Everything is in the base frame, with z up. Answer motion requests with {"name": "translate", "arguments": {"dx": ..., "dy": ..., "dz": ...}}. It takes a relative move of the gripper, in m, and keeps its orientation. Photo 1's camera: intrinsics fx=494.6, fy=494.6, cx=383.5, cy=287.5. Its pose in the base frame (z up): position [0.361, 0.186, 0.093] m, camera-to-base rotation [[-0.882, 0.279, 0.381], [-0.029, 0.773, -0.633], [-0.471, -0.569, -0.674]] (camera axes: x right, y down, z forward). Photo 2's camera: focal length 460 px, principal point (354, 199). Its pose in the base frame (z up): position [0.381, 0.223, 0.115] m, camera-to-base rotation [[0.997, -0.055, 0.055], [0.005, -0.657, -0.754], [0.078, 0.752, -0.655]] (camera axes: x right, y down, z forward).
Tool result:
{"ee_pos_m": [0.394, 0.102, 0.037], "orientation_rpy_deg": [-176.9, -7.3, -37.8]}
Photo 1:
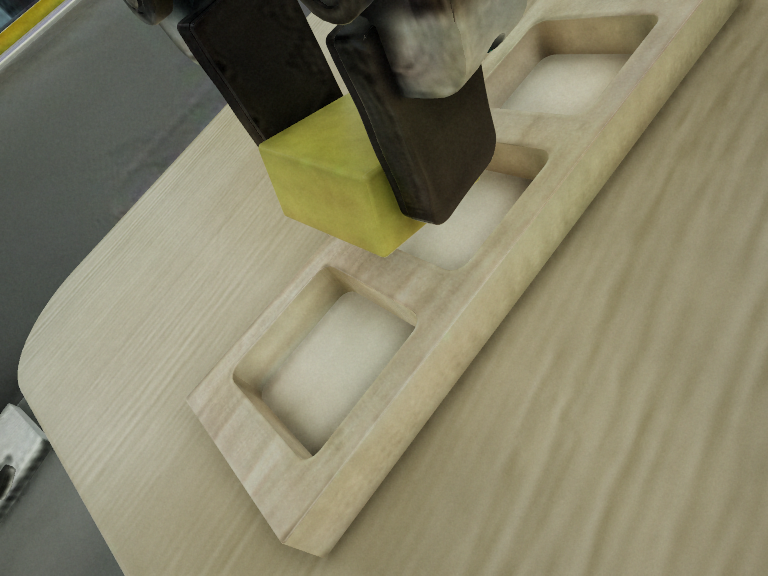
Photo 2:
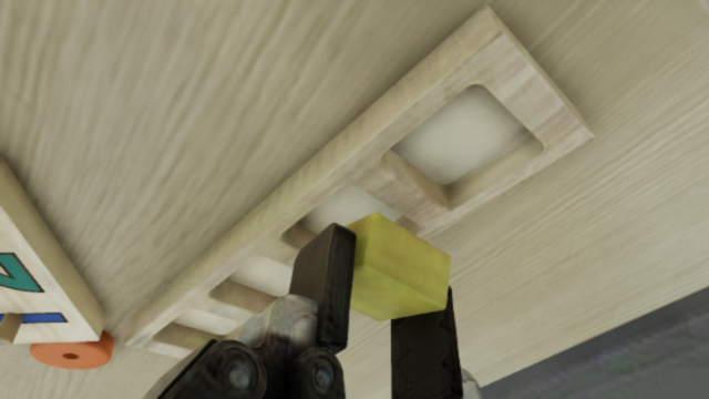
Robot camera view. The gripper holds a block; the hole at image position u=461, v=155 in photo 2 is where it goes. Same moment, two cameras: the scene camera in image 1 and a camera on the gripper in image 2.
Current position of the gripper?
[0.394, 0.102, 0.037]

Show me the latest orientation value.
[-176.9, -7.3, -37.8]

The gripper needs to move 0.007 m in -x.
{"name": "translate", "arguments": {"dx": -0.007, "dy": 0.000, "dz": 0.000}}
